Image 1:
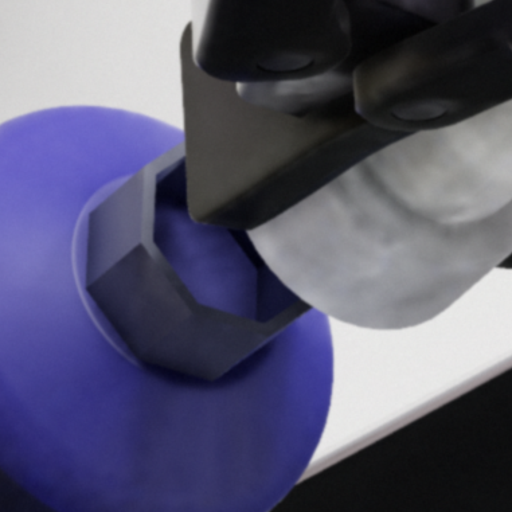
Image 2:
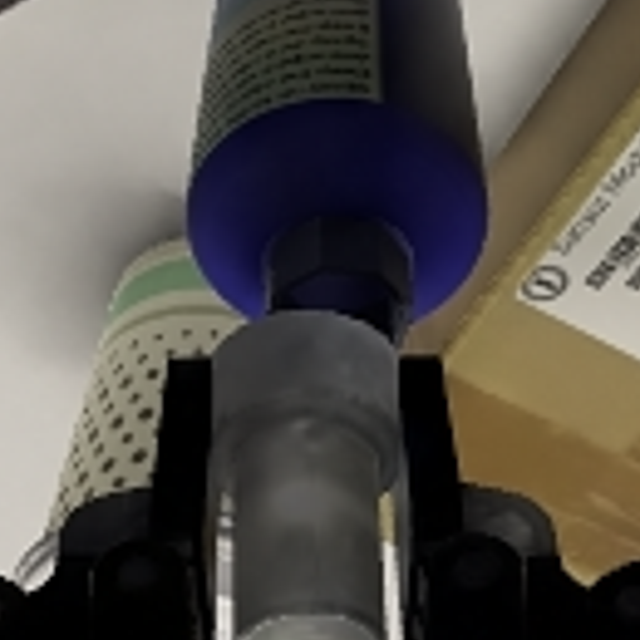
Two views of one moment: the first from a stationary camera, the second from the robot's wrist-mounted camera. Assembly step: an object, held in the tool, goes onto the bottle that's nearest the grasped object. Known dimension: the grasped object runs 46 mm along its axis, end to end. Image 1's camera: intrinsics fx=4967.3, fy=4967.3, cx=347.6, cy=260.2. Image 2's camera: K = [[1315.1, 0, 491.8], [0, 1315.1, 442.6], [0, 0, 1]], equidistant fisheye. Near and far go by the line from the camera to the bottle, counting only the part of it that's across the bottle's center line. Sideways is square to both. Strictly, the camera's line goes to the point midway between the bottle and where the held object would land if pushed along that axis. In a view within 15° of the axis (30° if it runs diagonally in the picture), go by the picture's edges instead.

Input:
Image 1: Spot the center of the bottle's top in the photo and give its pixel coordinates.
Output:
(234, 232)
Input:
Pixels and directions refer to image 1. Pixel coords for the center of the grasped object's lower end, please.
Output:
(352, 201)
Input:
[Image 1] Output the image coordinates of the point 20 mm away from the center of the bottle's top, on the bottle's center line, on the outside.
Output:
(333, 150)
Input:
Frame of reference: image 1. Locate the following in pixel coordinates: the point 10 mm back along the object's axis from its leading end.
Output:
(403, 160)
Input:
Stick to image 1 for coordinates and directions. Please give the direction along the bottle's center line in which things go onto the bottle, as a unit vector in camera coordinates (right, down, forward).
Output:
[-0.52, 0.41, 0.75]
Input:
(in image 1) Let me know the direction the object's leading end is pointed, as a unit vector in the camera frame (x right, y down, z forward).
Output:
[-0.51, 0.41, 0.76]
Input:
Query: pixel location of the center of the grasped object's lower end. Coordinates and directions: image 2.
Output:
(304, 380)
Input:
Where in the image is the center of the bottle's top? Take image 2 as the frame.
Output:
(338, 321)
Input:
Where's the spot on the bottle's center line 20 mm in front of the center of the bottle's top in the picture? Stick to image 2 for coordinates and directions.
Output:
(340, 419)
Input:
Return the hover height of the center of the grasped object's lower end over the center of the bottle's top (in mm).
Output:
15
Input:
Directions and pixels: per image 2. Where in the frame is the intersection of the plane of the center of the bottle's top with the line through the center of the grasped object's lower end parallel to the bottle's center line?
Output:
(305, 309)
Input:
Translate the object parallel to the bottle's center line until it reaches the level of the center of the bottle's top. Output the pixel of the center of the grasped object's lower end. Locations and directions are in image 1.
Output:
(279, 260)
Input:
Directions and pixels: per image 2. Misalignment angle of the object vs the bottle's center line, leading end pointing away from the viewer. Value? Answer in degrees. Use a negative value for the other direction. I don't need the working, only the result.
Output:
0
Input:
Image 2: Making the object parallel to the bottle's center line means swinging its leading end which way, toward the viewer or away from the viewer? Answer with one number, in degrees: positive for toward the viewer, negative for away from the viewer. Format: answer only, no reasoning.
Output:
0
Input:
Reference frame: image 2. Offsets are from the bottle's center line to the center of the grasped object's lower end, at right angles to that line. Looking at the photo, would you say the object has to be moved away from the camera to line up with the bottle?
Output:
Yes
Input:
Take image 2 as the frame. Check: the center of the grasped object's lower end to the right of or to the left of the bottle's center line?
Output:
left
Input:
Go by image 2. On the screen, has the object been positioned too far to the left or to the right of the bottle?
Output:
It has been positioned too far to the left.
